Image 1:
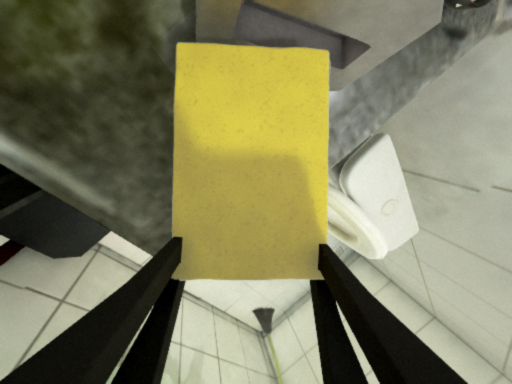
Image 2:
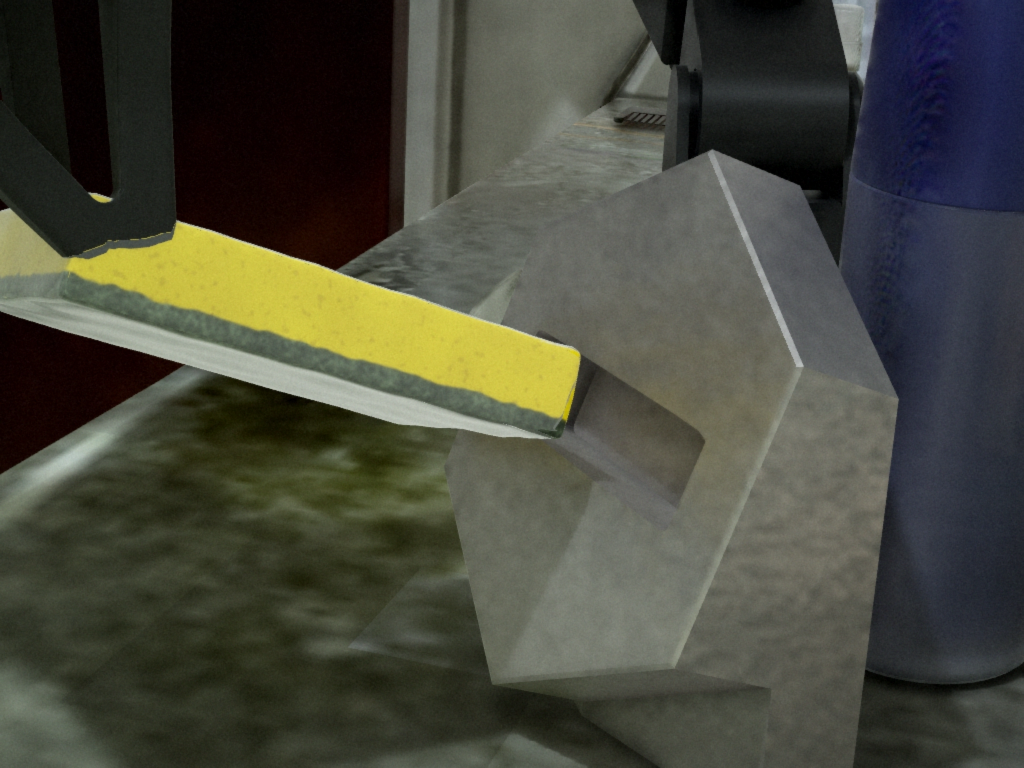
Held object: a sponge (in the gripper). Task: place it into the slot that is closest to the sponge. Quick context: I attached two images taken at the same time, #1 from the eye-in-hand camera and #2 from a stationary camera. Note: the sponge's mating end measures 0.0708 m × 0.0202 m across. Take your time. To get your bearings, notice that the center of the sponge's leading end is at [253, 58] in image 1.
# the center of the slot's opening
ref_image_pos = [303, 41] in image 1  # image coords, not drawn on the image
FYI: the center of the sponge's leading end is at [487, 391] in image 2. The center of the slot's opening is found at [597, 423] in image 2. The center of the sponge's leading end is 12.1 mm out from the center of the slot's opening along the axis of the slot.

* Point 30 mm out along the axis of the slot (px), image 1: [303, 99]
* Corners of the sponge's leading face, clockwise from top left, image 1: [174, 38], [331, 45], [315, 74], [189, 69]
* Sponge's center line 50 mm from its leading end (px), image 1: [251, 158]
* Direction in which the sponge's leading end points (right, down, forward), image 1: [0.02, -1.00, 0.01]
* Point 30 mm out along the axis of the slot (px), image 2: [477, 388]
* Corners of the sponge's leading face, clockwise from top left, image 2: [421, 344], [588, 348], [566, 444], [401, 427]
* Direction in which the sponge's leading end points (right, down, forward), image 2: [0.82, 0.25, 0.52]
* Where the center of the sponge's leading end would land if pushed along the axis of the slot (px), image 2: [532, 404]
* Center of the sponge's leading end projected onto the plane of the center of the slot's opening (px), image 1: [253, 34]

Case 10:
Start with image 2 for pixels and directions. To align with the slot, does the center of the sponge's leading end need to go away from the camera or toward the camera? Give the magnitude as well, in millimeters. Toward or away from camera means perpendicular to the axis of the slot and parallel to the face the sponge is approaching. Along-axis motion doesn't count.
Toward, 26 mm

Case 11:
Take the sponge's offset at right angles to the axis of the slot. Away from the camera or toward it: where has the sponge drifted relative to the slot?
Away from it

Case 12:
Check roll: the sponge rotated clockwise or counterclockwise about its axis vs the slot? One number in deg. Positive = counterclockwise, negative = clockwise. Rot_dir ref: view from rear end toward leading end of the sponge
+17.1

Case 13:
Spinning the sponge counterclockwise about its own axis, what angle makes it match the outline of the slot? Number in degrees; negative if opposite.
-17.1

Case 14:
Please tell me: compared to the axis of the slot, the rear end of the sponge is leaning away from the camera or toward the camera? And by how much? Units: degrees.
Away, 0.1°

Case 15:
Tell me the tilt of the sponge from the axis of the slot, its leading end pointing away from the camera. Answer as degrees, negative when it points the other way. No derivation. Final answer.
-0.1
